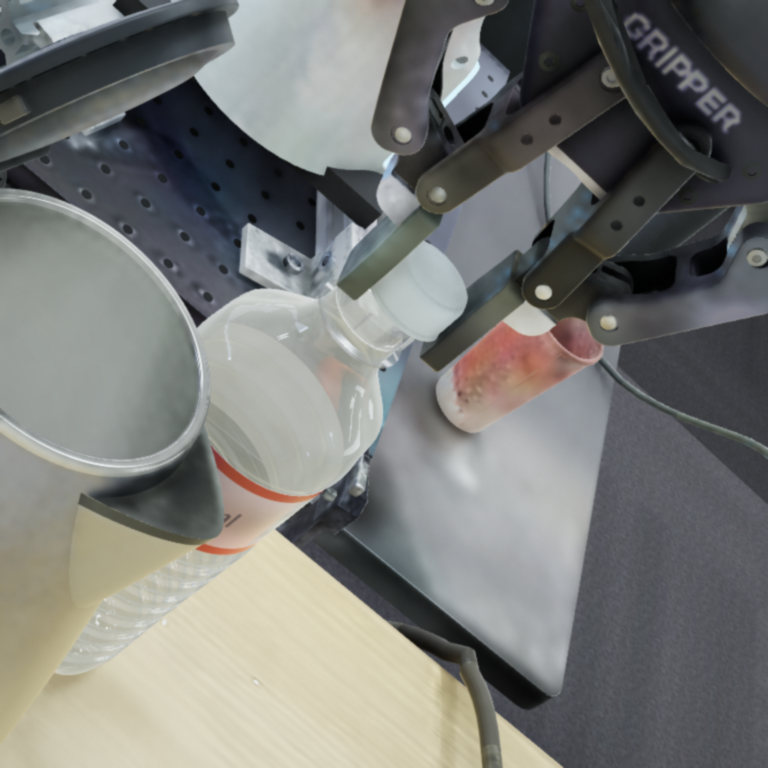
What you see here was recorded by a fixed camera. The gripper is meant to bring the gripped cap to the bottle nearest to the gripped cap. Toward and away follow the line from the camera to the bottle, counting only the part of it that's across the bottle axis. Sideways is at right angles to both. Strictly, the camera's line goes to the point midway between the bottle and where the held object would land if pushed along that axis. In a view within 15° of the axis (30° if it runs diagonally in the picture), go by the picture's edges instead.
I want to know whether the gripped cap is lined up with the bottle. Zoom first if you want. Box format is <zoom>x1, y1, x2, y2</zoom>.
<zoom>300, 210, 480, 390</zoom>
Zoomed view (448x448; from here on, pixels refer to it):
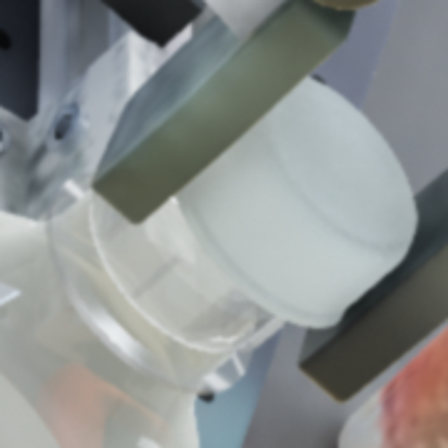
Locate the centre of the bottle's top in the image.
(215, 226)
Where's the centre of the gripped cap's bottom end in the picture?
(264, 222)
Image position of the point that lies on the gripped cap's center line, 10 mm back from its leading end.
(322, 173)
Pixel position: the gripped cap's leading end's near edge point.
(214, 266)
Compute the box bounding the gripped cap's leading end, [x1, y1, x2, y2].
[168, 118, 358, 328]
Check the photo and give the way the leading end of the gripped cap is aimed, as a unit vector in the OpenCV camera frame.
[-0.65, 0.52, 0.55]
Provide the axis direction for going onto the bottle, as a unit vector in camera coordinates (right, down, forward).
[-0.64, 0.53, 0.55]
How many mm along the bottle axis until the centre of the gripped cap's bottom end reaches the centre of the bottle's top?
6.1 mm
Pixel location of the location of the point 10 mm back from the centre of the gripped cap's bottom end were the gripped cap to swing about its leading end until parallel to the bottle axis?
(322, 172)
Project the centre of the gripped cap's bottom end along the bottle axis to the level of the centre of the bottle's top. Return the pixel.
(230, 252)
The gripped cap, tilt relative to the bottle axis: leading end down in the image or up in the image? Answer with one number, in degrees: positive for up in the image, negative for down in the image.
0.5
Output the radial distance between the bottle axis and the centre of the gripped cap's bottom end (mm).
3.6 mm
